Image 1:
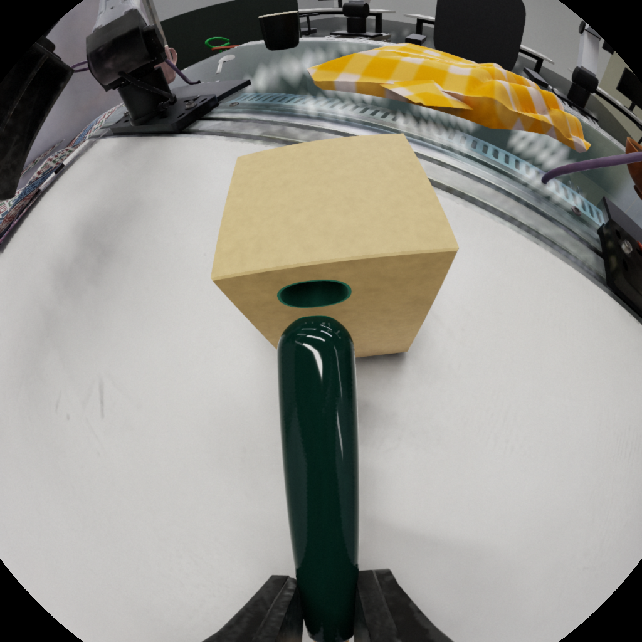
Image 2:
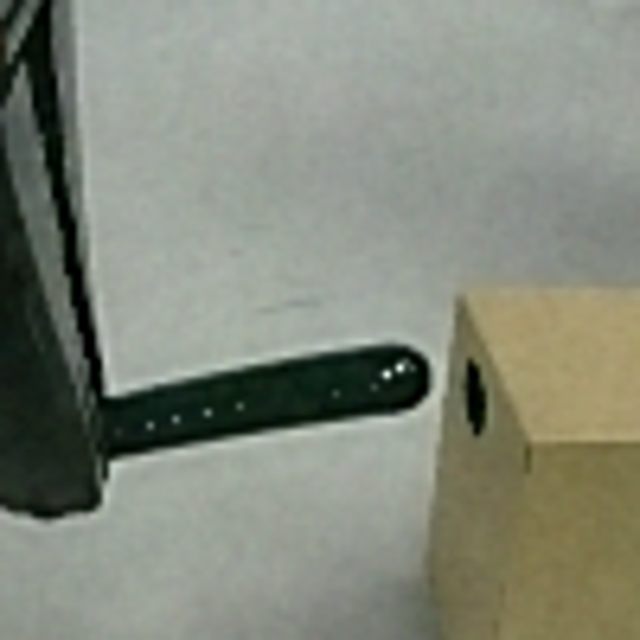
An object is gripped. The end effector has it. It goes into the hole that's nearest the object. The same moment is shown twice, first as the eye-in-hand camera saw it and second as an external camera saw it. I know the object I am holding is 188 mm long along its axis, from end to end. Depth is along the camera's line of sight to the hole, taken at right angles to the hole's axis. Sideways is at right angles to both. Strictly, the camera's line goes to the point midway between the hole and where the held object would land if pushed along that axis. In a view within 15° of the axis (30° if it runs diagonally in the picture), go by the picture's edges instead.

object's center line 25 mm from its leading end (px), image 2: (280, 395)
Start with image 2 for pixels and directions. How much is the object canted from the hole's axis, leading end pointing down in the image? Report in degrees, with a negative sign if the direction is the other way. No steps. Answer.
-6
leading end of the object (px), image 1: (314, 317)
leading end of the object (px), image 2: (431, 372)
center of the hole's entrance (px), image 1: (314, 294)
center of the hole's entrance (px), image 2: (474, 398)
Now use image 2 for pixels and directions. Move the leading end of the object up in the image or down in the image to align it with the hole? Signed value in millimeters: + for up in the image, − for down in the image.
-4.6
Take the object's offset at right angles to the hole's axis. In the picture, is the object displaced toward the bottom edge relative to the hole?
No
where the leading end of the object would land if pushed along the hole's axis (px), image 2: (479, 371)
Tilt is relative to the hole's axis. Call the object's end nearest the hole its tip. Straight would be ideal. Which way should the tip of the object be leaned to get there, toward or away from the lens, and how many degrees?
Away from the lens, 6°
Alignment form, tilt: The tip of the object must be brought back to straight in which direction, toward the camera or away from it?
The tip must be brought back 6° away from the camera.
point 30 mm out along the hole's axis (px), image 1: (322, 436)
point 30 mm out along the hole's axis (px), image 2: (298, 407)
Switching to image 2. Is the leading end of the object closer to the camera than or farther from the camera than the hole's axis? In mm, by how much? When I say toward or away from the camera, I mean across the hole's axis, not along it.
3.6 mm closer
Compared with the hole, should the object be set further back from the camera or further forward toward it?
Further back
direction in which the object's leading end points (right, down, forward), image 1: [-0.04, -0.96, 0.26]
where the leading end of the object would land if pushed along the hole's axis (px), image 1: (312, 281)
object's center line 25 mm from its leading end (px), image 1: (320, 451)
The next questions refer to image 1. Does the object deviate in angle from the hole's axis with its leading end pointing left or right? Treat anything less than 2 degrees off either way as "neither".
neither
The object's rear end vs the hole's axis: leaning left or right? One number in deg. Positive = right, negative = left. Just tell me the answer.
-1
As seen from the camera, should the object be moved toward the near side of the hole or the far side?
far
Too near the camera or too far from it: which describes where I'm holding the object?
Too near the camera.
